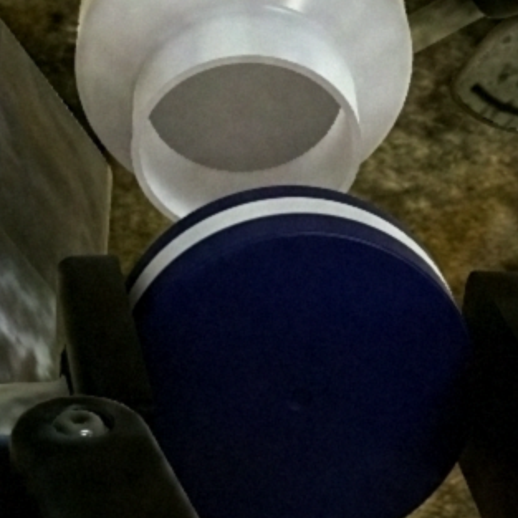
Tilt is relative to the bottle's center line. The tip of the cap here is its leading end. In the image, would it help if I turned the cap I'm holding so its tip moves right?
Yes
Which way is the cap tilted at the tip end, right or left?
Left
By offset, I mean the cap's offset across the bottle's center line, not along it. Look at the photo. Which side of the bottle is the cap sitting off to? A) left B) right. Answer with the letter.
B
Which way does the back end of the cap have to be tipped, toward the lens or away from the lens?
Away from the lens
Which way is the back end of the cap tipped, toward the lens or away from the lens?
Toward the lens
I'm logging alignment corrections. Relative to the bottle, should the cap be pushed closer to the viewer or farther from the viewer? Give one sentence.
It should be pushed farther from the viewer.
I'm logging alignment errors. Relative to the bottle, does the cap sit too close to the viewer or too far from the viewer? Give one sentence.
It sits too close to the viewer.
